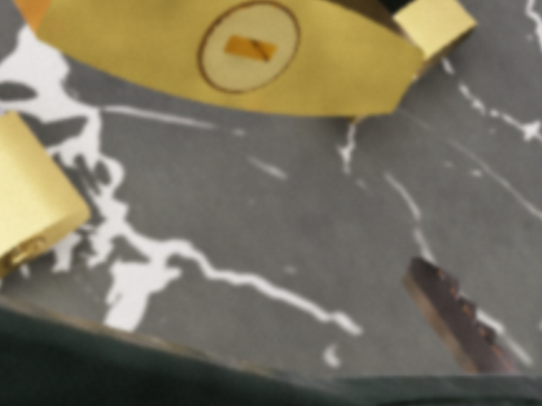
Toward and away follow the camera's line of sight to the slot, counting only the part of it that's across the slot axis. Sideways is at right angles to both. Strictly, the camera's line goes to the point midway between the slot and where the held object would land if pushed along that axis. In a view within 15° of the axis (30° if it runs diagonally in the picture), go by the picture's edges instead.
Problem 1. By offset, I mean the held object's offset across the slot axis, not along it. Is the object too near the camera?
No
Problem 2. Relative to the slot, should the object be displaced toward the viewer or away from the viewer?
Toward the viewer
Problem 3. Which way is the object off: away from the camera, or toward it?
away
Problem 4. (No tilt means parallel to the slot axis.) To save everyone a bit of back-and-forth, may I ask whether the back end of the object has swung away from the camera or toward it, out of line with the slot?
Toward
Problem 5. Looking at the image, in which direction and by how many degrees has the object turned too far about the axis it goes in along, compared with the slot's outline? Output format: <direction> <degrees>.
counterclockwise 14
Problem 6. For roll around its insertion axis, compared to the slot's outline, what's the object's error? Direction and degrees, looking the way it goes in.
Counterclockwise 14°
